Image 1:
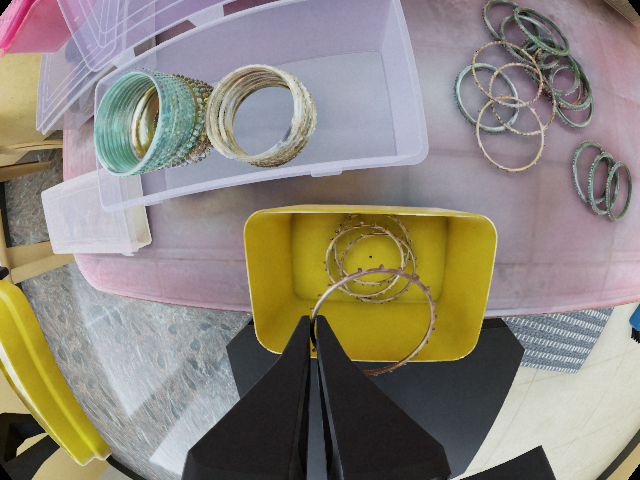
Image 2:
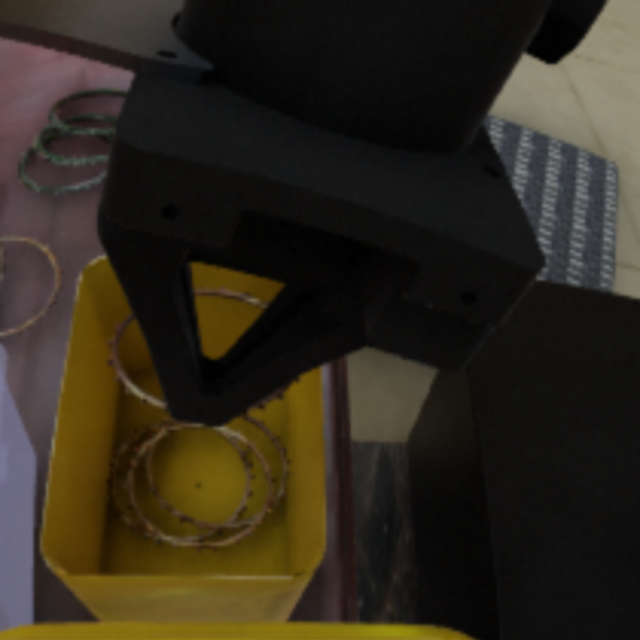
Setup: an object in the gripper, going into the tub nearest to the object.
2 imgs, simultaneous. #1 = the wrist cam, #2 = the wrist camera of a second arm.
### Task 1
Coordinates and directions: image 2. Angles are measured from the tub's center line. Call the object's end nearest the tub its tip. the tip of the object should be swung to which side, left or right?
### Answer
right
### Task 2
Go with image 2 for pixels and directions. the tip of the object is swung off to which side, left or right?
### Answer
left
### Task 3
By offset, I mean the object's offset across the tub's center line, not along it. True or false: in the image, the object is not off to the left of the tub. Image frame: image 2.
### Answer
True
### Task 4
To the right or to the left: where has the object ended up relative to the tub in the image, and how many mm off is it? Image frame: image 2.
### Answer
To the right, 5.8 mm
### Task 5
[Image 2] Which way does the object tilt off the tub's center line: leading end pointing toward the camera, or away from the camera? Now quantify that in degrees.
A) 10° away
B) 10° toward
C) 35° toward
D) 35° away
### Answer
B
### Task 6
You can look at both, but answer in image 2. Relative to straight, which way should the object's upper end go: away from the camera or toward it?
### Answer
Its upper end should go toward the camera.
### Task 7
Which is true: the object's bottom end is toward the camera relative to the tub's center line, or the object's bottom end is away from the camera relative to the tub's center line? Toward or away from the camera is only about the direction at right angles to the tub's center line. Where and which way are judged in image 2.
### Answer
away
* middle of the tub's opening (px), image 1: (369, 294)
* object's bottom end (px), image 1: (374, 326)
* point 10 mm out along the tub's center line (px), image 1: (369, 303)
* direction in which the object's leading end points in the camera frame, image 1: [-0.01, -0.27, 0.96]
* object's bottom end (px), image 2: (206, 350)
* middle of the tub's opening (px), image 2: (189, 394)
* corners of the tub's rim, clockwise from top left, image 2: (84, 257), (313, 258), (321, 581), (41, 575)
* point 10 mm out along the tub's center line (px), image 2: (188, 376)
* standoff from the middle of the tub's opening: 20.6 mm
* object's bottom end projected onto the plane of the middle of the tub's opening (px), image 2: (208, 388)
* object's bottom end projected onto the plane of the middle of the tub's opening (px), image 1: (373, 304)
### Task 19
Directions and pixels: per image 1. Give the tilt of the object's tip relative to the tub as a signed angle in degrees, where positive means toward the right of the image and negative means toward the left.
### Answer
-10°
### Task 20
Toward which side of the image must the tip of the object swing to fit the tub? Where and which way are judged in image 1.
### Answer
Right
